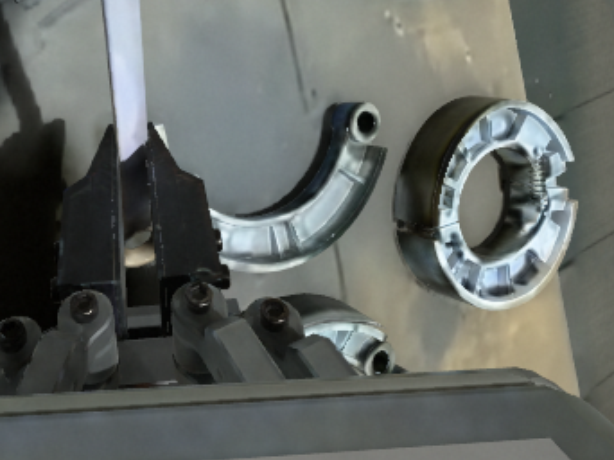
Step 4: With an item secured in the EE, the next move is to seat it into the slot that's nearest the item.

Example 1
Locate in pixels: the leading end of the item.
[139, 259]

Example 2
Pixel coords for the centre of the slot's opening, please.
[145, 327]

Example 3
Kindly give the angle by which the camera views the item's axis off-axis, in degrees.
41.3 degrees

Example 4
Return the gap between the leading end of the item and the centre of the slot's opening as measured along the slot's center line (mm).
26 mm

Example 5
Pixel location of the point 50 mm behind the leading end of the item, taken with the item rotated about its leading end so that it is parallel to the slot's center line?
[127, 112]

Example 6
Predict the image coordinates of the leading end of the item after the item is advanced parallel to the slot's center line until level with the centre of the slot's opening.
[144, 323]

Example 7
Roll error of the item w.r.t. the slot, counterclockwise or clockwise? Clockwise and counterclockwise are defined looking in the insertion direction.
counterclockwise

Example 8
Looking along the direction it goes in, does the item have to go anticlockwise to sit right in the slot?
No

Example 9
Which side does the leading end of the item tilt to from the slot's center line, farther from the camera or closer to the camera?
farther

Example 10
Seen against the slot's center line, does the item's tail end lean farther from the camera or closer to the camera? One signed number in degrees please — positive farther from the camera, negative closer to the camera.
-9.2

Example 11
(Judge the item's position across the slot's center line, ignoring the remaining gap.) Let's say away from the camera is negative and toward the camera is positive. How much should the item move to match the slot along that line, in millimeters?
+2 mm

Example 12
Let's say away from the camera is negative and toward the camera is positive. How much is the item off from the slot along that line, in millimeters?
-2 mm

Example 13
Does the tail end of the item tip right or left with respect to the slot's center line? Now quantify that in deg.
right, 0.4 degrees

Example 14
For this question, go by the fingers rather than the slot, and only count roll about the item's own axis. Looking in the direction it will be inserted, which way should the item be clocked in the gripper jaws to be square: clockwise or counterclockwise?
Clockwise

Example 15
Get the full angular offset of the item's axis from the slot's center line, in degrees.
9.2 degrees
